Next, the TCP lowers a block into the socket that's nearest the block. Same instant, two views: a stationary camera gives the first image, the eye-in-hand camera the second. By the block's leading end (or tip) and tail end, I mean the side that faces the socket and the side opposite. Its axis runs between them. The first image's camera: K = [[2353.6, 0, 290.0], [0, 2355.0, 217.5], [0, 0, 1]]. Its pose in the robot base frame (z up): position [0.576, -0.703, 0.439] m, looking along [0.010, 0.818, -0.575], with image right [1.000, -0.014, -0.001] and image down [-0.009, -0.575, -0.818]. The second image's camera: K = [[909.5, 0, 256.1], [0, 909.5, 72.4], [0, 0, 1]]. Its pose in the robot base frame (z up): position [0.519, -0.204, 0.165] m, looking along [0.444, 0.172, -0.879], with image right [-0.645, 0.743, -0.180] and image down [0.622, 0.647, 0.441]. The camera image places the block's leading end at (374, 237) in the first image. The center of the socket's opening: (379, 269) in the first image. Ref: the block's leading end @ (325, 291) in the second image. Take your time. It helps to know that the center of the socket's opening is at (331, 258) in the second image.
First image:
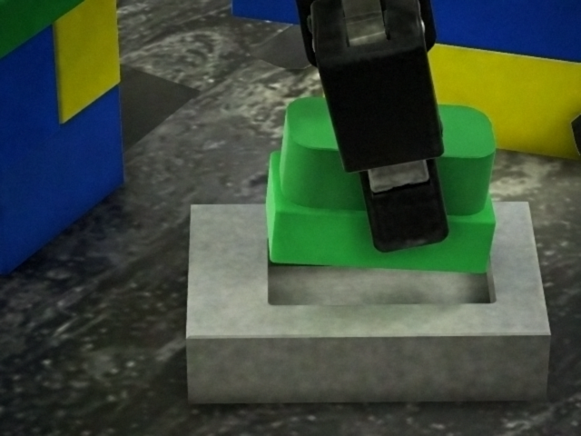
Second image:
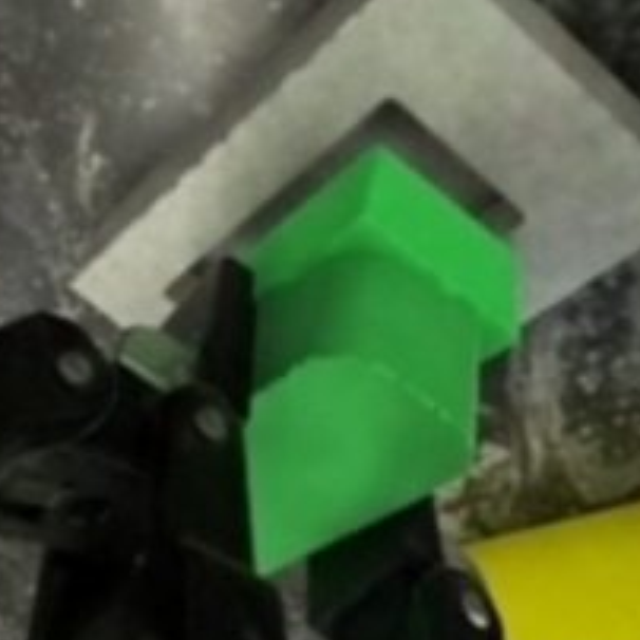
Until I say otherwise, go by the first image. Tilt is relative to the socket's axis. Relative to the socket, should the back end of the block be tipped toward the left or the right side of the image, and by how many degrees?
Toward the left side, 6 degrees
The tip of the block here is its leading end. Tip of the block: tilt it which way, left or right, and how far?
6° to the right
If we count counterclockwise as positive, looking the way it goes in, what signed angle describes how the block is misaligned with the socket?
2°
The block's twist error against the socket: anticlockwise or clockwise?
The twist error is anticlockwise.
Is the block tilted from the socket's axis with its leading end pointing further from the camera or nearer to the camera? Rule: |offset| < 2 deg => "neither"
neither
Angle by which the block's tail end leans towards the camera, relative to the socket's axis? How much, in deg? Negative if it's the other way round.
-1
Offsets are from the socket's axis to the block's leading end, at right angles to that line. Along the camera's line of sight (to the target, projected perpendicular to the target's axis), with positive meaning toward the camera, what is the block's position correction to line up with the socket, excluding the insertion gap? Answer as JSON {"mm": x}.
{"mm": -1.4}
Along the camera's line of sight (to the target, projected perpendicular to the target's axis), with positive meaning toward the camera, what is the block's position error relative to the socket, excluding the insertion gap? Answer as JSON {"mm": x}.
{"mm": 1.4}
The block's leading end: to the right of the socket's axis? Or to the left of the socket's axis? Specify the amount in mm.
Left, 1.7 mm
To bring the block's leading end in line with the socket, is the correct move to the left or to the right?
Right
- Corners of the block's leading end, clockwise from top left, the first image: (265, 201), (474, 213), (487, 274), (270, 263)
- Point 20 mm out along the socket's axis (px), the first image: (381, 213)
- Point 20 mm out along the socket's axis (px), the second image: (319, 329)
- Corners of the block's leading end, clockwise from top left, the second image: (162, 321), (377, 140), (521, 256), (284, 410)
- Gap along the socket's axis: 12.5 mm
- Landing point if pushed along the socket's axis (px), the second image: (333, 249)
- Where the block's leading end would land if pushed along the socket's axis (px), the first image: (373, 271)
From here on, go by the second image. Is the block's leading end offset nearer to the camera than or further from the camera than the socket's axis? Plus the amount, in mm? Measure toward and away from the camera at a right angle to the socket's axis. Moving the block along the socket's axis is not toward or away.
Nearer, 2.2 mm
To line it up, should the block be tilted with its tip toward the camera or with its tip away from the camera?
Tilt it 5° with its tip away from the camera.
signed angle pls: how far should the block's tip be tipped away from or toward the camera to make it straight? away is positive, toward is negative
+5°
